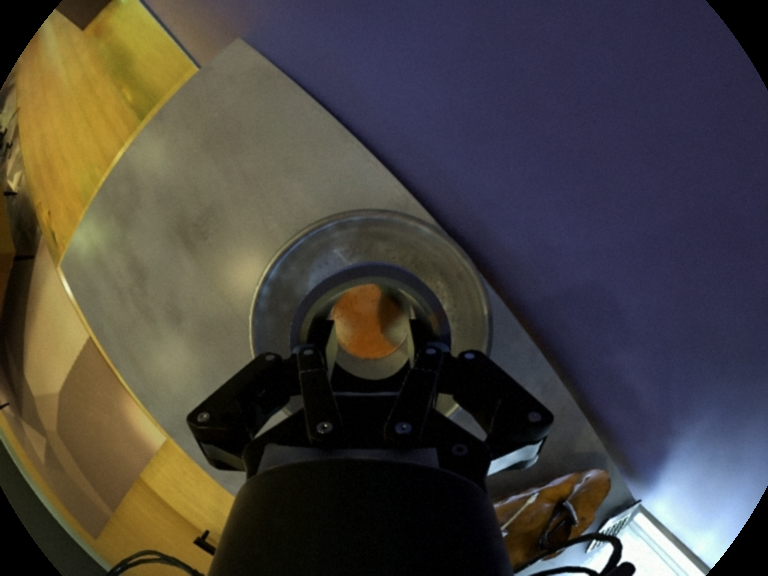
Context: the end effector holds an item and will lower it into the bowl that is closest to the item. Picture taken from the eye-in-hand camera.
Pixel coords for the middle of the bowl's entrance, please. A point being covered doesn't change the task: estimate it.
(371, 339)

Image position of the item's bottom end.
(371, 336)

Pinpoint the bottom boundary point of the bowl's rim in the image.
(373, 442)

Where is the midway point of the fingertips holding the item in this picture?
(372, 332)

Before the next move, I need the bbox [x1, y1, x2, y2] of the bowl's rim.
[255, 216, 487, 442]

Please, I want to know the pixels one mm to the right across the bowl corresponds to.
1.3

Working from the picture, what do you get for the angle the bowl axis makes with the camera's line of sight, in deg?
14°

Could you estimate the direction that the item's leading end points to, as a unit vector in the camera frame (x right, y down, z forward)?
[-0.08, -0.16, 0.98]

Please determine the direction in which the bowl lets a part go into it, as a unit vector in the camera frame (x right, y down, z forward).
[-0.05, -0.07, 1.00]

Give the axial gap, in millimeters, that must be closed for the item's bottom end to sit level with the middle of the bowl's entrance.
Unclear when looking along the axis: roughly 20 to 44 mm. A look from the side would settle it.

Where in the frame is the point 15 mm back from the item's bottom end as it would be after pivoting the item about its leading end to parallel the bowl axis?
(372, 342)

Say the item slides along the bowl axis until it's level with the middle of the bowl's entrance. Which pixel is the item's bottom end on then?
(371, 326)

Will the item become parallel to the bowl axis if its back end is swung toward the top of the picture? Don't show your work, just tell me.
yes

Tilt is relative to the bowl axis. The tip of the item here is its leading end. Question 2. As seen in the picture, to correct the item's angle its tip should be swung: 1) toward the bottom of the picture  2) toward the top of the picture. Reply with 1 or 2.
1

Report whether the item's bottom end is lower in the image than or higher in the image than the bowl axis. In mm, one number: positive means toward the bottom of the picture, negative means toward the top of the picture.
-10.2

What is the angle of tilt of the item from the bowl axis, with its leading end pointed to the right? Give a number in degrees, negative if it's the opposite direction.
-2
